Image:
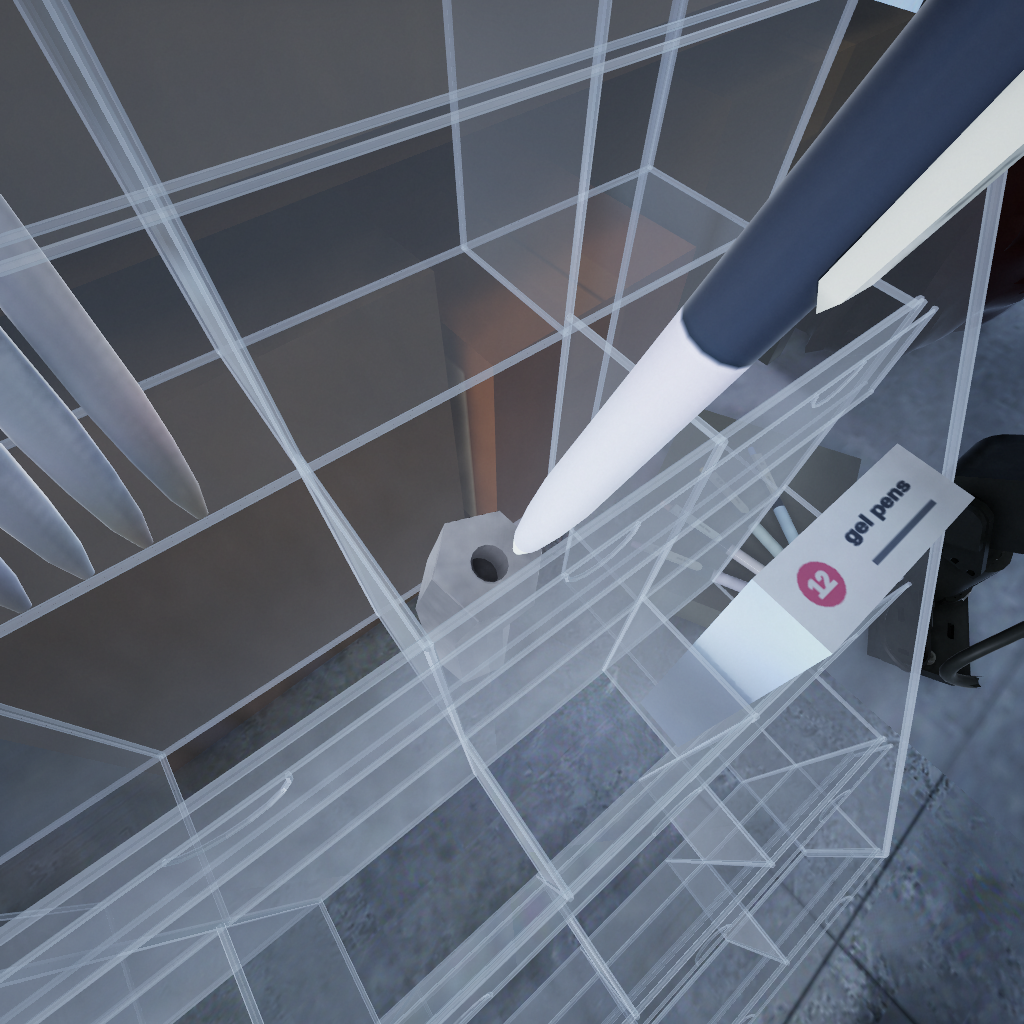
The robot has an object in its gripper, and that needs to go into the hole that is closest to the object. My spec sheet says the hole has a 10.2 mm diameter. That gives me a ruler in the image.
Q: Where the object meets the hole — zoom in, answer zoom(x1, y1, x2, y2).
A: zoom(450, 490, 600, 640)
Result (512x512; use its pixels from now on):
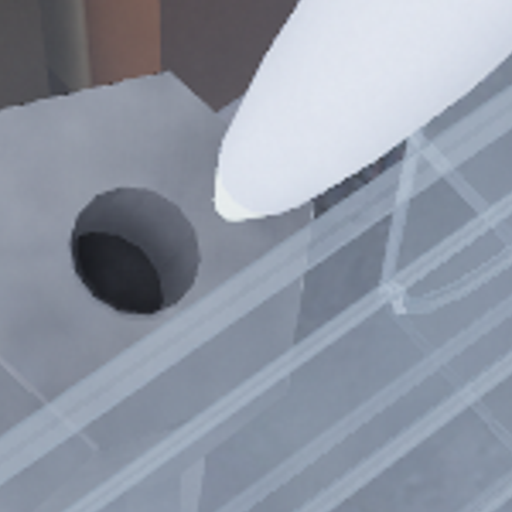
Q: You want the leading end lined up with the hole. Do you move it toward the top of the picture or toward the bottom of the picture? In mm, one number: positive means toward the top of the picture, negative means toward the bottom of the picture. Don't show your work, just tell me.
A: 2.0
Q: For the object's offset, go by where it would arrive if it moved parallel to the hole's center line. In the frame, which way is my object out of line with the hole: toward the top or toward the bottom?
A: bottom
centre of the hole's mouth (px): (135, 249)
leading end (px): (232, 202)
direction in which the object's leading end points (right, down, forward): [-0.31, 0.40, 0.86]
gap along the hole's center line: 17.0 mm
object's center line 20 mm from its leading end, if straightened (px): (335, 87)
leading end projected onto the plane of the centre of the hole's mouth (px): (165, 278)
